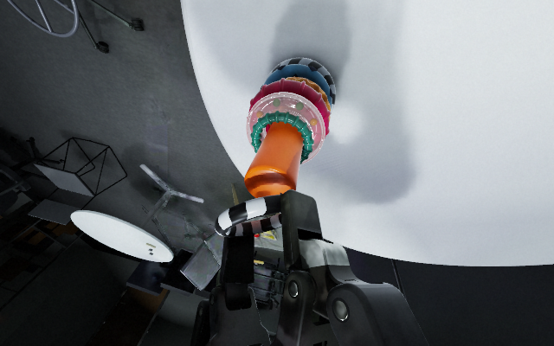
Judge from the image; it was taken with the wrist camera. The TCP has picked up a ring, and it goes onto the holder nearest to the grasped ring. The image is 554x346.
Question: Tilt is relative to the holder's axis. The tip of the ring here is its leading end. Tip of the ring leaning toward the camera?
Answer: Yes
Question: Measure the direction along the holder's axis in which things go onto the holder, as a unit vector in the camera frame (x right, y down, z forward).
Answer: [0.20, -0.66, 0.72]
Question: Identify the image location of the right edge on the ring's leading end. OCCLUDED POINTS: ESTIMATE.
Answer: [300, 202]
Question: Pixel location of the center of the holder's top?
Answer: [268, 188]
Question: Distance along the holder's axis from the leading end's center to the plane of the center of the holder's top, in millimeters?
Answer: 20 mm
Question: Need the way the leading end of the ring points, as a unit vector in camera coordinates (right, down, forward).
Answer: [-0.24, -0.87, 0.43]
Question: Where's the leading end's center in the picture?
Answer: [261, 210]
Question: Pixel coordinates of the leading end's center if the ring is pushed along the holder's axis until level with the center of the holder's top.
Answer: [268, 188]
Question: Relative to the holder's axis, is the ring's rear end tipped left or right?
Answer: Right
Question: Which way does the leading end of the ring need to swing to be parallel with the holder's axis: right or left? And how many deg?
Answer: 30° right
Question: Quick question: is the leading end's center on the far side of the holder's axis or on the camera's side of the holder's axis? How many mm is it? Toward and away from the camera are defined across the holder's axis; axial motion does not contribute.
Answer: 0 mm
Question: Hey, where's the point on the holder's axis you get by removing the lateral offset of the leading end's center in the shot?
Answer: [261, 210]
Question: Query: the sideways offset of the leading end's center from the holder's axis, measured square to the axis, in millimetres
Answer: 0
